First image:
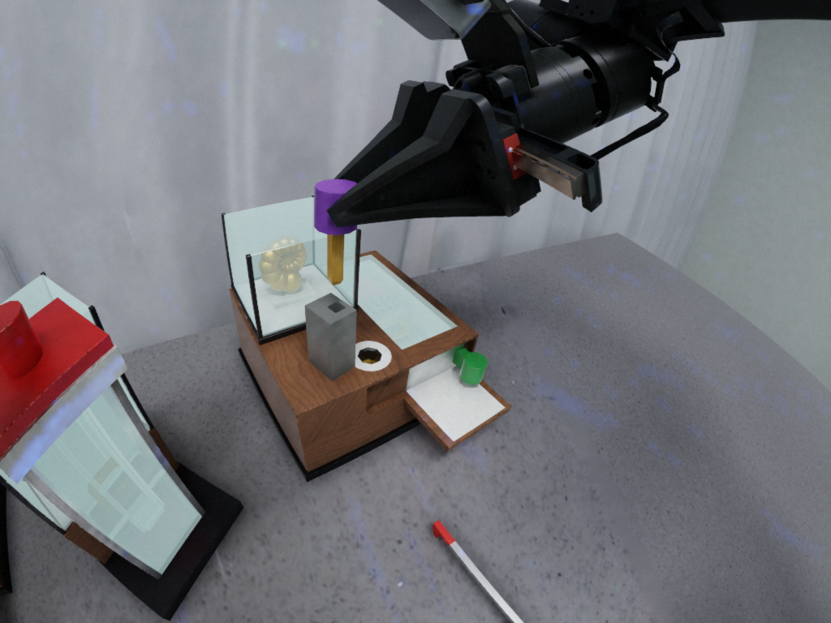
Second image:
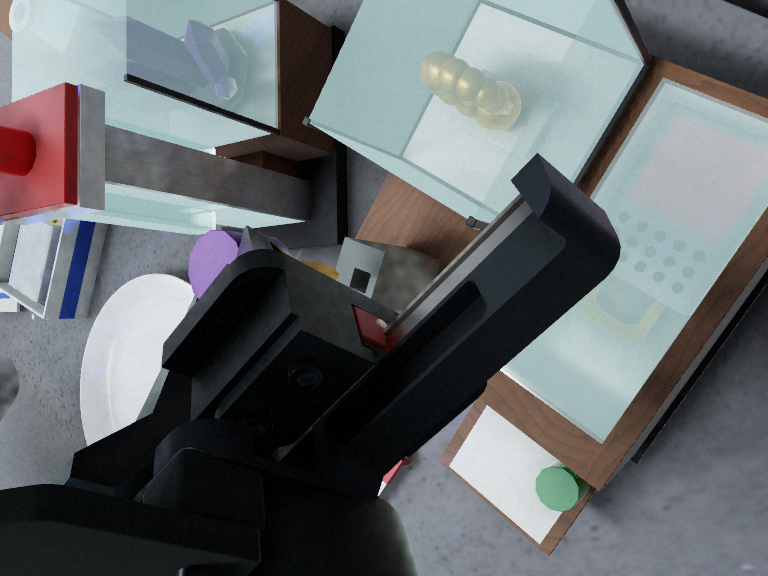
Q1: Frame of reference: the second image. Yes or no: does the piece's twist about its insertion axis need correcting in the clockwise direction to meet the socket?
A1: No
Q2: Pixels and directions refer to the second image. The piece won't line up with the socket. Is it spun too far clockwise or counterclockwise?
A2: It's spun 17° too far clockwise.
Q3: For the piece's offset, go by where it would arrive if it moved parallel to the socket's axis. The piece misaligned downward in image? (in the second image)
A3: No
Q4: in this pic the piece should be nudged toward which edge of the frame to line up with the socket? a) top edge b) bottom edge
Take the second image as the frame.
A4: b
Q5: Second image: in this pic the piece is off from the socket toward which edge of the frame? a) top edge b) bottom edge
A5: a
